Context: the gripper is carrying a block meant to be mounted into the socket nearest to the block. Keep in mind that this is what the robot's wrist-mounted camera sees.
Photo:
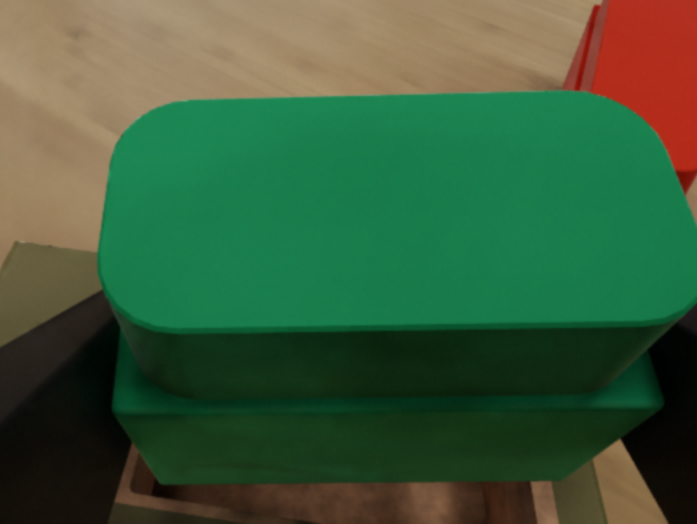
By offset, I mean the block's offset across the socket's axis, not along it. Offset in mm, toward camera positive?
1.7 mm
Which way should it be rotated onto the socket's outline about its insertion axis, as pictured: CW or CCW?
CW
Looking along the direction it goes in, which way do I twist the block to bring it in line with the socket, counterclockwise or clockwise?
Twist it 7.7° clockwise.
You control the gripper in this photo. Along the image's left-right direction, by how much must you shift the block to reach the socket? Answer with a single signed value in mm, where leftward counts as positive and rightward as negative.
+0.9 mm
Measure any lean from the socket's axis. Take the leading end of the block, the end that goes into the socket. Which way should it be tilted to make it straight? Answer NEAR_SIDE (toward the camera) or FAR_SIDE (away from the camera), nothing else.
NEAR_SIDE
